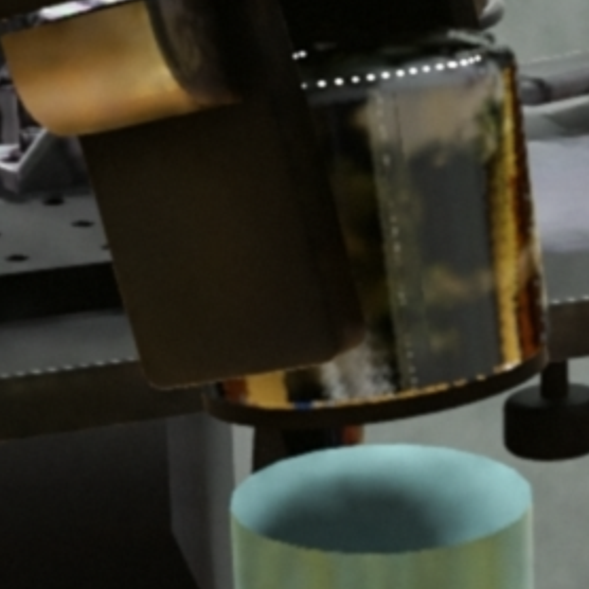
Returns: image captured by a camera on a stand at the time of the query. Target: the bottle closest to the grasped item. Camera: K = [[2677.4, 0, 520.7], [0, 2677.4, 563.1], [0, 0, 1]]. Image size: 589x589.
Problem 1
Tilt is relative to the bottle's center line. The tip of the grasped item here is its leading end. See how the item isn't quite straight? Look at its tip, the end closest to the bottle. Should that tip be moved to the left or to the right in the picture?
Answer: Left

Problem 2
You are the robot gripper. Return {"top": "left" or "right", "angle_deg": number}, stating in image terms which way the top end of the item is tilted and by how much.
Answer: {"top": "left", "angle_deg": 8}

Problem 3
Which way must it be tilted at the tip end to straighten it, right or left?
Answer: left

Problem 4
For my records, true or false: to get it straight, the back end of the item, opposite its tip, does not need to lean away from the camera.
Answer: True

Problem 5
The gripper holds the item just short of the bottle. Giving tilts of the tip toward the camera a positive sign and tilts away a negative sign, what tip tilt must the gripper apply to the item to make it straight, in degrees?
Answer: -4°

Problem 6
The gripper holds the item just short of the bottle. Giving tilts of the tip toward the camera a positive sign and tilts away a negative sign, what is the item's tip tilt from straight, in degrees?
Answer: +4°
